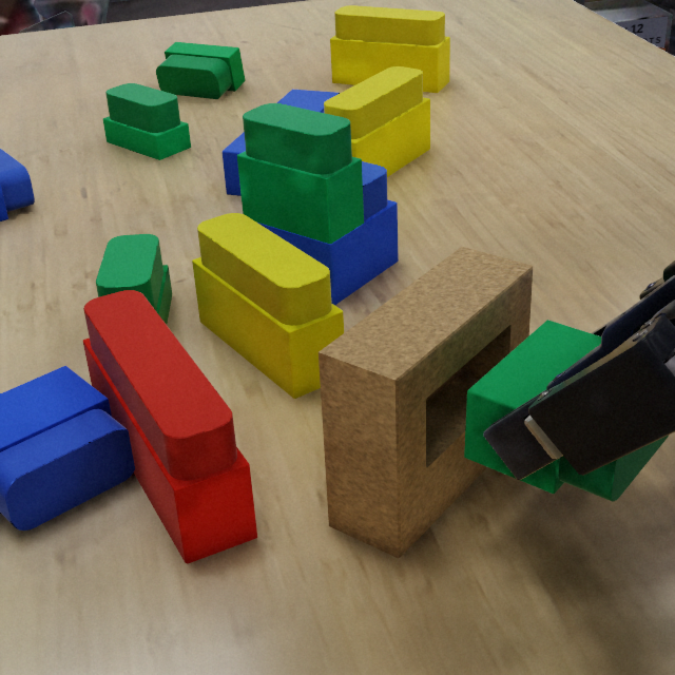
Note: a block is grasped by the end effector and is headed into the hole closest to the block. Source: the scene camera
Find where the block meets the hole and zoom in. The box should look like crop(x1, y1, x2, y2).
crop(360, 200, 660, 500)
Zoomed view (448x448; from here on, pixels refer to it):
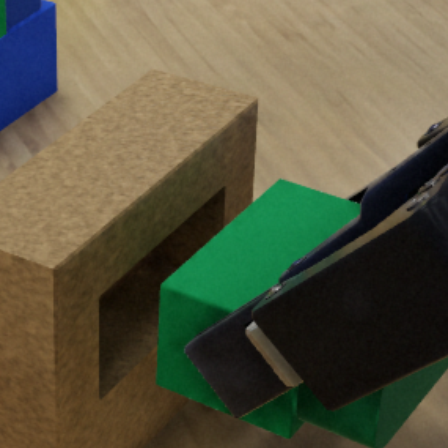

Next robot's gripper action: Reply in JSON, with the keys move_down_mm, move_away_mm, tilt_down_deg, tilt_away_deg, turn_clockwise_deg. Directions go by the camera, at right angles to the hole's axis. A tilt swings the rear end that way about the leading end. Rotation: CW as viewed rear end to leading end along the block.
{"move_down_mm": 7.8, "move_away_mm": 1.5, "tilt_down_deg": -1, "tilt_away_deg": 0, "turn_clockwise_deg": -1}
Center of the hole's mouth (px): (164, 289)
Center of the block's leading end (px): (220, 278)
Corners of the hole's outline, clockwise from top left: (99, 296), (225, 184), (221, 283), (99, 401)
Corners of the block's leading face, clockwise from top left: (160, 284), (280, 176), (272, 273), (155, 386)
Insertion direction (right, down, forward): [-0.80, -0.28, 0.53]

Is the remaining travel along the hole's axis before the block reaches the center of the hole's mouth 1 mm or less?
No
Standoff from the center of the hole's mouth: 14.7 mm
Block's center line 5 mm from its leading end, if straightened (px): (236, 284)
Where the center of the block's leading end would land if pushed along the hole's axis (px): (171, 261)
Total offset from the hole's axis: 7.9 mm
